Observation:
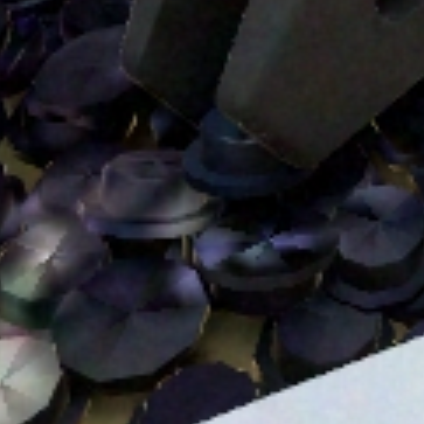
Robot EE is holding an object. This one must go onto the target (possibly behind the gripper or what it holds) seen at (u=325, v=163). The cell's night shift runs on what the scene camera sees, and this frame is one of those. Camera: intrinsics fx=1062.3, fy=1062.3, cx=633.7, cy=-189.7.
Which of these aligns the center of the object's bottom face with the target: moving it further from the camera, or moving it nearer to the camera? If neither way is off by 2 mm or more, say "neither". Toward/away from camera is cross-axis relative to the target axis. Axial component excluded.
further
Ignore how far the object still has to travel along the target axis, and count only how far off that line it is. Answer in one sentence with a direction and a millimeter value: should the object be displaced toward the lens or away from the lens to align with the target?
It should be displaced 5 mm away from the lens.
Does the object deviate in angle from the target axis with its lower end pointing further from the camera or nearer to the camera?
nearer
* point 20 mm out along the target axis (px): (338, 18)
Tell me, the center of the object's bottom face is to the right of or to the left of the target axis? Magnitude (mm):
left, 7 mm
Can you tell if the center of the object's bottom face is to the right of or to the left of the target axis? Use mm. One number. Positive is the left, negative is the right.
7
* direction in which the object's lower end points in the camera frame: [-0.07, 0.98, 0.19]
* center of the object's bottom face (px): (252, 163)
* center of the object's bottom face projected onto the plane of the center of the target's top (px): (250, 205)
